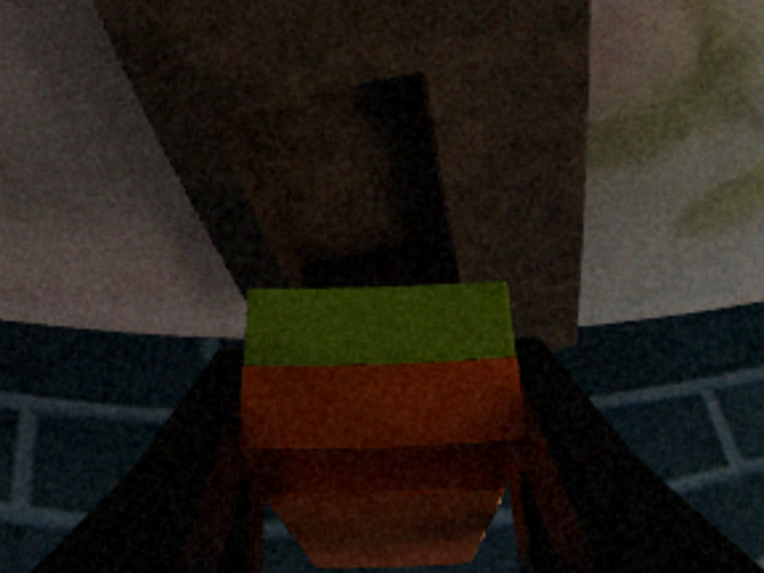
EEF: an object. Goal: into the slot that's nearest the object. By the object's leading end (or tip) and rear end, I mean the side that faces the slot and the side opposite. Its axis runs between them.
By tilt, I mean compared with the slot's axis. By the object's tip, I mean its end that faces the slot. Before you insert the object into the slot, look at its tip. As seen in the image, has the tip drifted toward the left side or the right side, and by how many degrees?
The right side, 7 degrees
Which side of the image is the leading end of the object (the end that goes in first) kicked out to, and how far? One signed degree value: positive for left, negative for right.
-7°
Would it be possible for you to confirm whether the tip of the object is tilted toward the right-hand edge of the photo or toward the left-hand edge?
It is tilted toward the right-hand edge.
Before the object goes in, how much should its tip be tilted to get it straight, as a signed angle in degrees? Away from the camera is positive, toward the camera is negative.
+4°
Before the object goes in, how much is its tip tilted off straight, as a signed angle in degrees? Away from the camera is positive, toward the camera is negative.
-4°
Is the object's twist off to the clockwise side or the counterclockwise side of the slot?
clockwise
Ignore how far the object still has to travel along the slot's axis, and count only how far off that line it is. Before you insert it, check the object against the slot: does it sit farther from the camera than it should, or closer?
Farther
